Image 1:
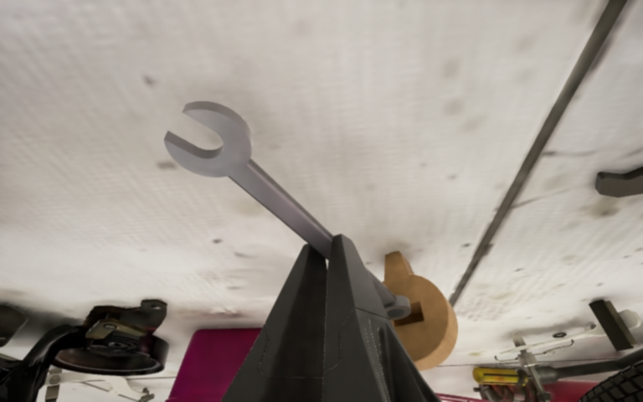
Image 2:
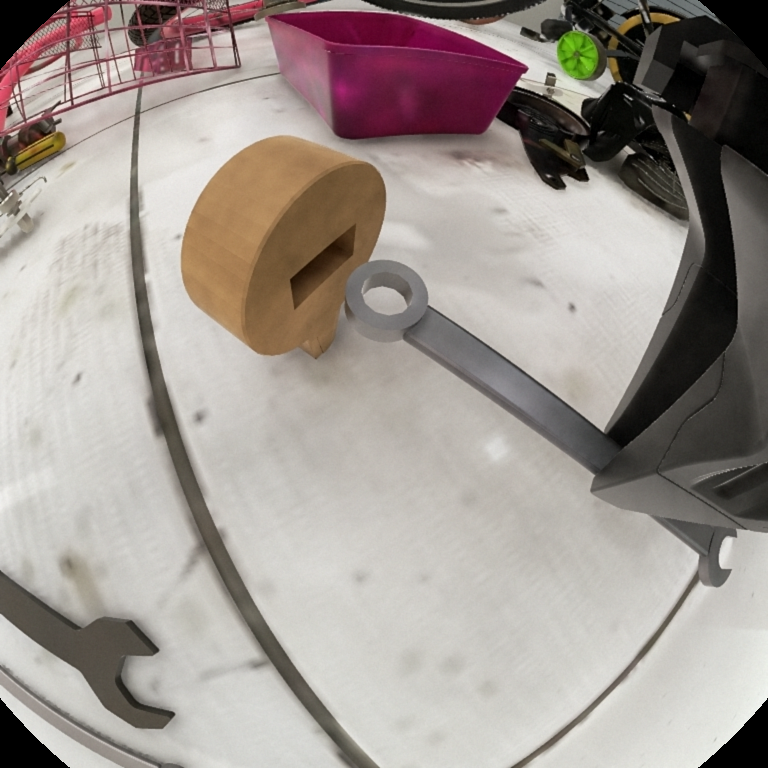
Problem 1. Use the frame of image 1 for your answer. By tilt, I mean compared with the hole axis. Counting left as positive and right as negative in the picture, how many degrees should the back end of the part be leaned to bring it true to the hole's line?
-1.9°
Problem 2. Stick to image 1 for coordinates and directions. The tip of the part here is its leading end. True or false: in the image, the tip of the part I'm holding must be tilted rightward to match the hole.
False
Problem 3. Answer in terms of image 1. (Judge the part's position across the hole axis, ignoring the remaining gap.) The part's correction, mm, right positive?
-1.2 mm
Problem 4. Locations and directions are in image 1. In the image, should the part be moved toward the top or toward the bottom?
Top
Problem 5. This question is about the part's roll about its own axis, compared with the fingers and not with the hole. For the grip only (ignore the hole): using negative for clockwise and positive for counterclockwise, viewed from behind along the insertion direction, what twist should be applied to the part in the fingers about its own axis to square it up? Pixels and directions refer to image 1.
-8.7°
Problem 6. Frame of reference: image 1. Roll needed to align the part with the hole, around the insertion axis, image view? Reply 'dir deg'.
cw 4.0
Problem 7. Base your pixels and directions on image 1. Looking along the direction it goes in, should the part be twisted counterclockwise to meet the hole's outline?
No.
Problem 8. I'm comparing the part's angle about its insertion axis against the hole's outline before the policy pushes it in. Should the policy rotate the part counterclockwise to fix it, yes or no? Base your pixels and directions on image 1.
No.
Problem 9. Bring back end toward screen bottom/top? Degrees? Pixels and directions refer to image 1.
Toward screen bottom, 2.4°
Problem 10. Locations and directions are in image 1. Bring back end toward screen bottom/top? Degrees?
Toward screen bottom, 2.4°
